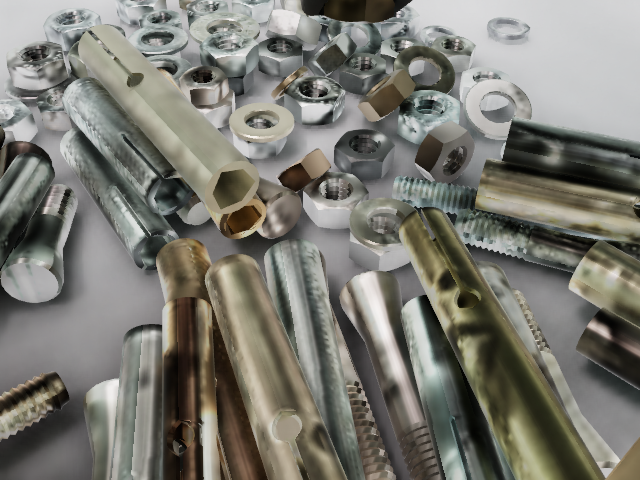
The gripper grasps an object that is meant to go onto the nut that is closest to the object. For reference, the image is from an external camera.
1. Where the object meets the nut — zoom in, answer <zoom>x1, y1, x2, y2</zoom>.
<zoom>240, 0, 460, 220</zoom>
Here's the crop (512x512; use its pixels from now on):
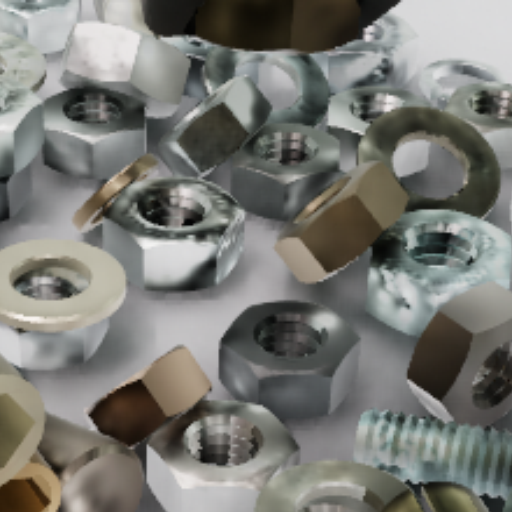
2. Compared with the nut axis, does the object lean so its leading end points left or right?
left
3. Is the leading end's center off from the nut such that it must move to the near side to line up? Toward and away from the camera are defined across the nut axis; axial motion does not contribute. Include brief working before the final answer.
Leading end at (264, 37), nut at (290, 334)
Gap along the axis ≈ 29.6 mm
Pushed straight on, it lands at (251, 308)
Its miss has a component of 24.7 px to the far side
Scale that way ≈ 5.71 px/mm
Offset = 24.7 / 5.71 = 4.3 mm
So: yes
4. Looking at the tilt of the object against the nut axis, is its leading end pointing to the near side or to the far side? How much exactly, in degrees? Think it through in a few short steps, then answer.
If it were straight, the object would be seen about 64° from end-on
It's seen about 79° from end-on
Its tail end leans 79 - 64 = 15° to the far side, so its leading end points to the near side
So: 15° to the near side
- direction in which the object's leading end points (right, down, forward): [-0.06, 0.87, 0.49]
